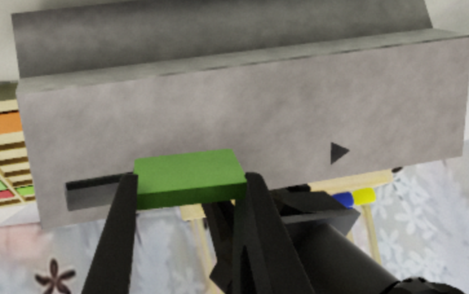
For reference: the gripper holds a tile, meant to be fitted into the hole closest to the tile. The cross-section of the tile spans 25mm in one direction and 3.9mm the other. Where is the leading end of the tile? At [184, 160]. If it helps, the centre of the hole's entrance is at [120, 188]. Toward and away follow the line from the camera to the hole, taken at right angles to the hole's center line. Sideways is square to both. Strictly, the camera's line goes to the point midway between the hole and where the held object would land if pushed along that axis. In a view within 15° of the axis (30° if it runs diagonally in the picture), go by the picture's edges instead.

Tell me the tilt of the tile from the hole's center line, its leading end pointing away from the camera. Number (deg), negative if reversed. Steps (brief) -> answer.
Leading end at [184, 160]
20 mm back along its center line: [189, 188]
If it were straight, that would be at [203, 189]
The difference has a component of 6.5 px towards the camera
At about 4.1 px/mm, that's 6.5 / 4.1 = 1.6 mm
Its rear end leans asin(1.6 / 20) = 5° that way, so its leading end points away from the camera
So: 5
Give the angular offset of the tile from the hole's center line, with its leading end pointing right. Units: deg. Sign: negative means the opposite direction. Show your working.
Leading end at [184, 160]
20 mm back along its center line: [189, 188]
If it were straight, that would be at [203, 189]
The difference has a component of 12.1 px left
At about 4.53 px/mm, that's 12.1 / 4.53 = 2.7 mm
Its rear end leans asin(2.7 / 20) = 8° that way, so its leading end points right
So: 8
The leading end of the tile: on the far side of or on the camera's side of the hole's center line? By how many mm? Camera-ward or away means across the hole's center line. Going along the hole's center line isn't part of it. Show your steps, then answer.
Leading end at [184, 160], hole at [120, 188]
Gap along the axis ≈ 11.2 mm
Pushed straight in, it lands at [175, 146]
Its miss has a component of 14.5 px towards the camera
Scale that way ≈ 3.4 px/mm
Offset = 14.5 / 3.4 = 4.3 mm
So: camera's side, 4.3 mm
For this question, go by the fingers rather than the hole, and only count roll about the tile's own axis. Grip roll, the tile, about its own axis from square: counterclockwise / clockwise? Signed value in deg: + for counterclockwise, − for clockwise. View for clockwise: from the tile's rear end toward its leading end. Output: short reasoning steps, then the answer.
Across its leading end, its midline runs from [135, 165] to [232, 154]
Square in the fingers, that would run from [134, 157] to [232, 163]
So it's rolled about 10° counterclockwise
So: 10
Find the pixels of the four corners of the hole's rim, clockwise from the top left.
[62, 182], [171, 165], [174, 193], [67, 211]
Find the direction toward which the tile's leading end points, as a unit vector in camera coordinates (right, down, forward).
[-0.08, -0.29, 0.95]
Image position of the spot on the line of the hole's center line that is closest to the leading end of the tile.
[125, 204]
